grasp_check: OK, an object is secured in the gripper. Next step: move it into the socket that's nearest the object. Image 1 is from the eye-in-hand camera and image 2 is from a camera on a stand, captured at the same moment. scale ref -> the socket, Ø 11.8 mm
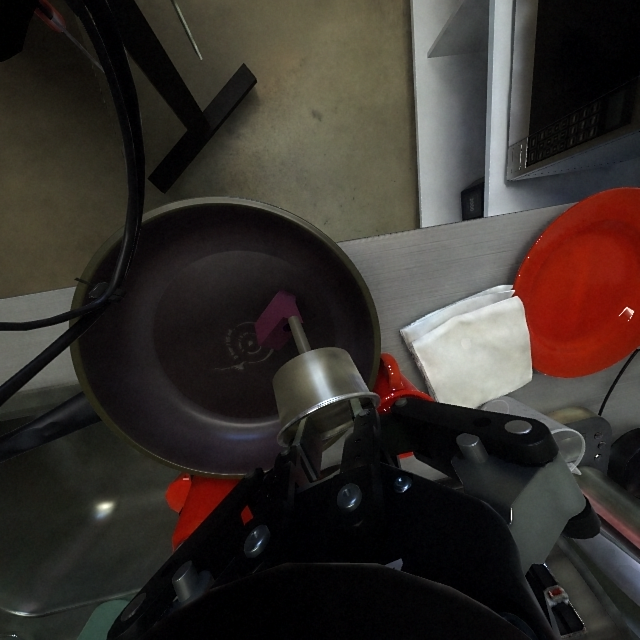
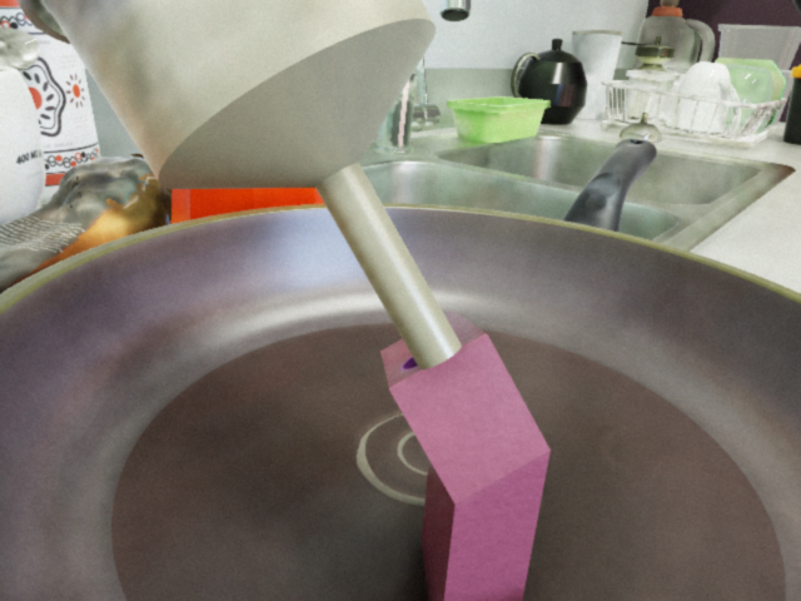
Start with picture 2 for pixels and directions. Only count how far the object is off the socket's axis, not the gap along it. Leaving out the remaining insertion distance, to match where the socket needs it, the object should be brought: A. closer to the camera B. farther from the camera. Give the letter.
B

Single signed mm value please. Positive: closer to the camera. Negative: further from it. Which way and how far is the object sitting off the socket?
11

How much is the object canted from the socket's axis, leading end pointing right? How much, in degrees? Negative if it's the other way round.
0

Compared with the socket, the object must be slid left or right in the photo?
Left

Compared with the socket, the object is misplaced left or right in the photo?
Right
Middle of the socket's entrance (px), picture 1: x=288, y=327
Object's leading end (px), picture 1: x=293, y=319
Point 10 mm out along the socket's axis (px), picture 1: x=291, y=335
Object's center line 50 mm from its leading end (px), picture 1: x=310, y=365
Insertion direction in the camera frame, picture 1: [-0.33, -0.70, 0.63]
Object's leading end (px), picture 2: x=440, y=356
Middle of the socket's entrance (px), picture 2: x=426, y=354
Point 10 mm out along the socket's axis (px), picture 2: x=404, y=316
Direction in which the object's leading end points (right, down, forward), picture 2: [0.49, 0.86, 0.12]
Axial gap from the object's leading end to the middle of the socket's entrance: 1 mm
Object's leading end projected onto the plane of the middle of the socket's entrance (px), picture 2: x=441, y=359
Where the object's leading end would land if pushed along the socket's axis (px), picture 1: x=293, y=319

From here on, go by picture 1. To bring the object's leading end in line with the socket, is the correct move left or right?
Left

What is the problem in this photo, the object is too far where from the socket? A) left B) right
B
